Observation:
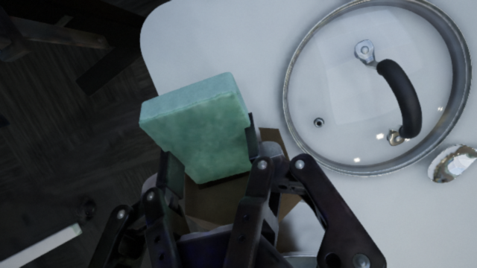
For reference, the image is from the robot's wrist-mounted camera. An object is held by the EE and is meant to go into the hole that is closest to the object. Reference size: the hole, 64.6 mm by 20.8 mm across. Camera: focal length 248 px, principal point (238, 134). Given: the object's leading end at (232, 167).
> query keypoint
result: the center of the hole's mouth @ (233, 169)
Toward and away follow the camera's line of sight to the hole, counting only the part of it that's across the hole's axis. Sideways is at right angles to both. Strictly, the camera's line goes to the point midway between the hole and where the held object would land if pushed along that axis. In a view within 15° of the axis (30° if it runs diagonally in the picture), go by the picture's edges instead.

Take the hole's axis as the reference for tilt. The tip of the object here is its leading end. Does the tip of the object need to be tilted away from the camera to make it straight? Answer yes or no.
no
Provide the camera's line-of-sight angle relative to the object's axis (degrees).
37
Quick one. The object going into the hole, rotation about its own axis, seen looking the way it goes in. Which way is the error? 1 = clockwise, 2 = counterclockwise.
1
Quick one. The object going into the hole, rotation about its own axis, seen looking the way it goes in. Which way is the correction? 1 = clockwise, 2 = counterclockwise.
2
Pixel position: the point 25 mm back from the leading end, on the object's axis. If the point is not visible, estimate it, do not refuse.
(220, 151)
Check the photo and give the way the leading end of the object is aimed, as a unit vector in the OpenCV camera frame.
[0.32, 0.59, 0.74]
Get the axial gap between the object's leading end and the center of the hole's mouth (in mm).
0.9
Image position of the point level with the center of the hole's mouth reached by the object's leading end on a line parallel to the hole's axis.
(232, 168)
